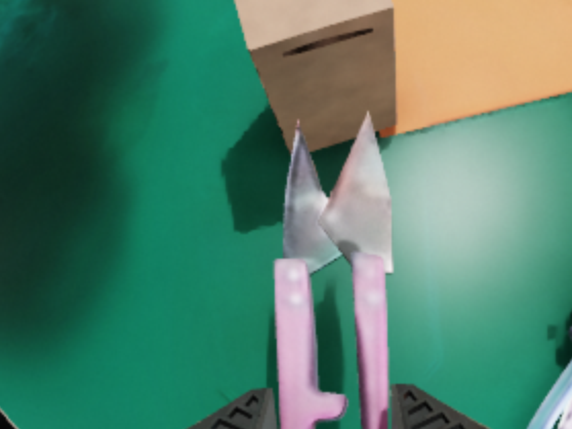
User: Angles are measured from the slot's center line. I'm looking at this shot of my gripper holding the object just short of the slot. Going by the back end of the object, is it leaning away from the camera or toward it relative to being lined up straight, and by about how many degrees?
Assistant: Toward the camera, 8.0°
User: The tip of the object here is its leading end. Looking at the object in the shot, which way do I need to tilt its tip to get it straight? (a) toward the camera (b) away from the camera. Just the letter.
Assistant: a
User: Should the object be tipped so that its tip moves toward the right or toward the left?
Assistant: Its tip should move toward the left.
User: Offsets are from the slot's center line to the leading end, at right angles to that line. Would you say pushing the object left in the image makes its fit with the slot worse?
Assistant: Yes
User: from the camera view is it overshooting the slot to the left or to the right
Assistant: to the left
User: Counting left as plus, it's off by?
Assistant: 6.1 mm
